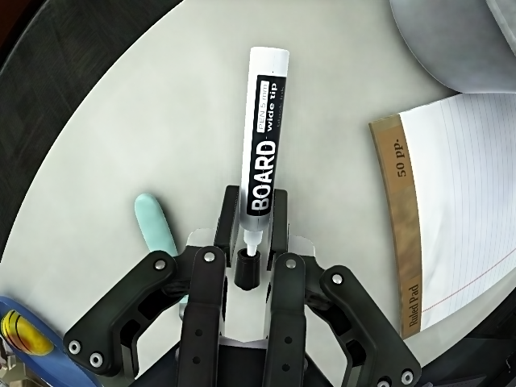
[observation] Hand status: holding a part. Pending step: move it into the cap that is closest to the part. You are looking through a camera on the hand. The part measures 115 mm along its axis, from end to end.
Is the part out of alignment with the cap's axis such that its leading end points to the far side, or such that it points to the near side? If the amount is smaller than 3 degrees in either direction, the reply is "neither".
far side
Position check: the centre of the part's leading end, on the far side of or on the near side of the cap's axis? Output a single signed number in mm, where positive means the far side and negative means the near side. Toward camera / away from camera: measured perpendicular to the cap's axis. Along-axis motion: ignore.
-5.9
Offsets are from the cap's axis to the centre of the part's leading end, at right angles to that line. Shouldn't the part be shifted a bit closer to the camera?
No
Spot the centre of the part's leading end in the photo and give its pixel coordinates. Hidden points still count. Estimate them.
(251, 254)
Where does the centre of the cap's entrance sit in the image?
(249, 253)
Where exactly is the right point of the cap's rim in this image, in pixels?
(257, 254)
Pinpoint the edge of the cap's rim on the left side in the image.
(240, 252)
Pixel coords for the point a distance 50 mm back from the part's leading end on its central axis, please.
(257, 182)
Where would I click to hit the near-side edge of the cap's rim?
(248, 257)
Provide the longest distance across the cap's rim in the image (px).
17 px
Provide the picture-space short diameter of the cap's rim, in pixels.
8 px
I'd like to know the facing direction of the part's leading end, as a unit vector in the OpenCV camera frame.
[-0.08, 0.87, 0.48]
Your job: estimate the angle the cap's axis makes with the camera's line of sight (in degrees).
60 degrees
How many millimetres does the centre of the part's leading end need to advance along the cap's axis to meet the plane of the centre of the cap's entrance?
2.9 mm
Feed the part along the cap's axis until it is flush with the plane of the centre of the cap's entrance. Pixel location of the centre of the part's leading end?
(251, 258)
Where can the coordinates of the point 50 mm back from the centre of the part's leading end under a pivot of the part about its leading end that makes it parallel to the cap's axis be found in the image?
(257, 175)
